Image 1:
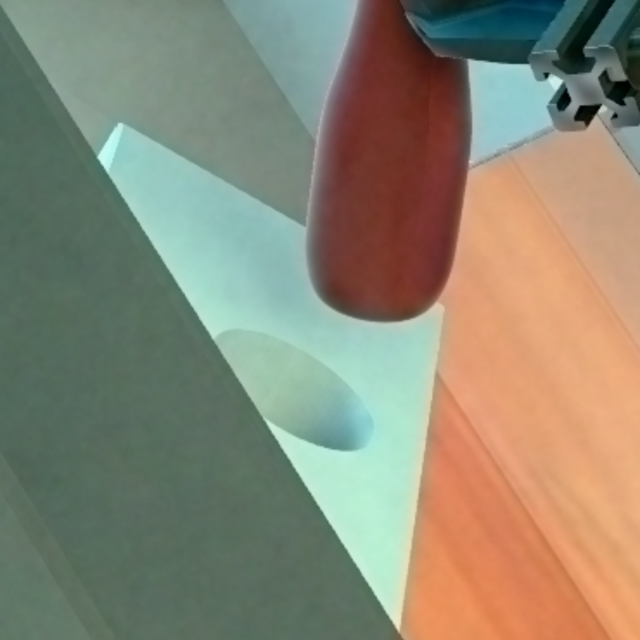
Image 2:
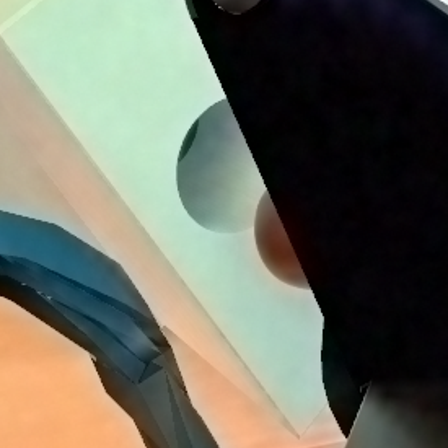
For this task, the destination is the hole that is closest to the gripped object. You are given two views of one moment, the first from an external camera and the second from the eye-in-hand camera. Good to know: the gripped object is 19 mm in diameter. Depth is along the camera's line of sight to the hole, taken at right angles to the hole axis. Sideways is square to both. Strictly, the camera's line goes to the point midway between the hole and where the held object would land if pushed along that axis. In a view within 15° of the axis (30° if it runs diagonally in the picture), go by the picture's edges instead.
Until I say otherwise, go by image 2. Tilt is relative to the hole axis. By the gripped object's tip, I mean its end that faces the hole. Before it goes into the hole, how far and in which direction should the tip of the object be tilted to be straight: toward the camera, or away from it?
6° away from the camera
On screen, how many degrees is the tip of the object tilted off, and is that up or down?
23°, down
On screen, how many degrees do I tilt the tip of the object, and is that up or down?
23°, up
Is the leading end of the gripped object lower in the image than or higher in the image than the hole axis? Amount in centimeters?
0.61 cm lower
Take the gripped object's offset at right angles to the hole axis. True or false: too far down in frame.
True
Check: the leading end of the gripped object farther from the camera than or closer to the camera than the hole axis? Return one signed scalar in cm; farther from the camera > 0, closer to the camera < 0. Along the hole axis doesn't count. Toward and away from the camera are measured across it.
+0.60
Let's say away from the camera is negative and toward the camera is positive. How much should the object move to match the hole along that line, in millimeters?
+6.0 mm
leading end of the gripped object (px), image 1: (373, 295)
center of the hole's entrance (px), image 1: (293, 389)
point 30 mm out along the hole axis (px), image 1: (415, 203)
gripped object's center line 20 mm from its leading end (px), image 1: (392, 154)
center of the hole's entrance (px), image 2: (237, 163)
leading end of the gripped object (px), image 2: (285, 230)
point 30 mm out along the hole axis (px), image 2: (329, 206)
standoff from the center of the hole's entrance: 1.31 cm
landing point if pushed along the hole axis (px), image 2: (247, 210)
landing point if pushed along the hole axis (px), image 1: (321, 375)
